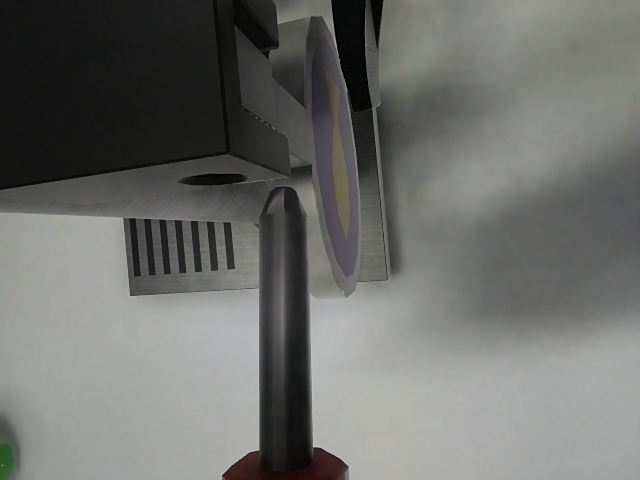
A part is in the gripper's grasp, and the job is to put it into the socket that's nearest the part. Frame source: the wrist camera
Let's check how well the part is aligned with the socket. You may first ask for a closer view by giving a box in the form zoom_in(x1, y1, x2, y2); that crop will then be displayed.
zoom_in(50, 70, 430, 450)
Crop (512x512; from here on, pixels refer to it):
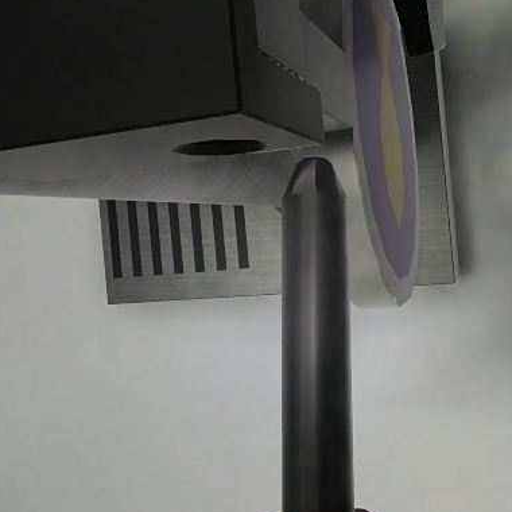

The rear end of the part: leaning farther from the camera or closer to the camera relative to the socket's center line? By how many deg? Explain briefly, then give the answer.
Leading end at (314, 160)
30 mm back along its center line: (318, 480)
If it were straight, that would be at (341, 460)
The difference has a component of 21.2 px closer to the camera
At about 4.43 px/mm, that's 21.2 / 4.43 = 4.8 mm
Its rear end leans asin(4.8 / 30) = 9° that way, so its leading end points farther from the camera
=> 9° closer

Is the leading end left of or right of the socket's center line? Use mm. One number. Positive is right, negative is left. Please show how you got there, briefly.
Leading end at (314, 160), socket at (221, 144)
Gap along the axis ≈ 2.6 mm
Pushed straight in, it lands at (312, 134)
Its miss has a component of 90.8 px right
Scale that way ≈ 10.07 px/mm
Offset = 90.8 / 10.07 = 9.0 mm
=> +9.0

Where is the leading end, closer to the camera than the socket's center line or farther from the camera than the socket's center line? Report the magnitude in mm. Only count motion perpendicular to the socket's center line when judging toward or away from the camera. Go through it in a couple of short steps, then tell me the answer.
Leading end at (314, 160), socket at (221, 144)
Gap along the axis ≈ 2.6 mm
Pushed straight in, it lands at (312, 134)
Its miss has a component of 4.1 px closer to the camera
Scale that way ≈ 1.75 px/mm
Offset = 4.1 / 1.75 = 2.3 mm
=> 2.3 mm closer

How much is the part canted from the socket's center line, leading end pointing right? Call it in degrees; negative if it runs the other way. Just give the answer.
+5

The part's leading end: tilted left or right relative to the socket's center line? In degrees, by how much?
5° right

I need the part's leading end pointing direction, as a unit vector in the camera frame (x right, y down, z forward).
[-0.03, -0.98, 0.17]

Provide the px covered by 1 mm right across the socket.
10.1

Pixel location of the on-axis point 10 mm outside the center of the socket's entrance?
(230, 242)
